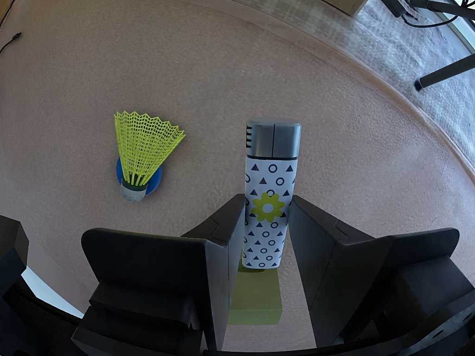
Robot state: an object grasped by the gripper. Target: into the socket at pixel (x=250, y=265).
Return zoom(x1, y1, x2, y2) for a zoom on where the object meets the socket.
zoom(140, 86, 410, 356)
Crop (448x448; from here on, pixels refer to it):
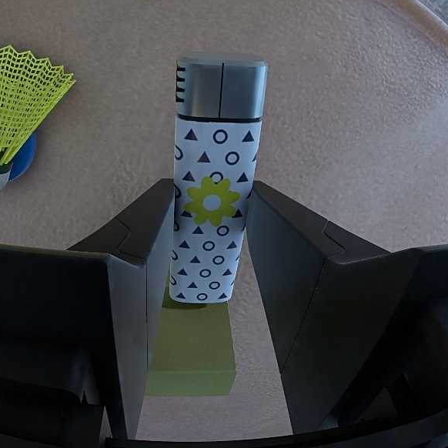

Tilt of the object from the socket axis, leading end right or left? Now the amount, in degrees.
0°

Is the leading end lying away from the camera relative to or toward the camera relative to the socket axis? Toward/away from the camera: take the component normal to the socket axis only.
toward

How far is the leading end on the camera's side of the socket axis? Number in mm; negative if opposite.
18.0
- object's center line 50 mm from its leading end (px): (213, 175)
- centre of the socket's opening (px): (182, 297)
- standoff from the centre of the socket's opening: 25.4 mm
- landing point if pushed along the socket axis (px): (195, 330)

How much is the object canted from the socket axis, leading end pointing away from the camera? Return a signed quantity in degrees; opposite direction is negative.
0
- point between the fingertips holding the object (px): (204, 195)
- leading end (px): (200, 292)
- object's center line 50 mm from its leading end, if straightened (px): (211, 175)
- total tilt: 0°
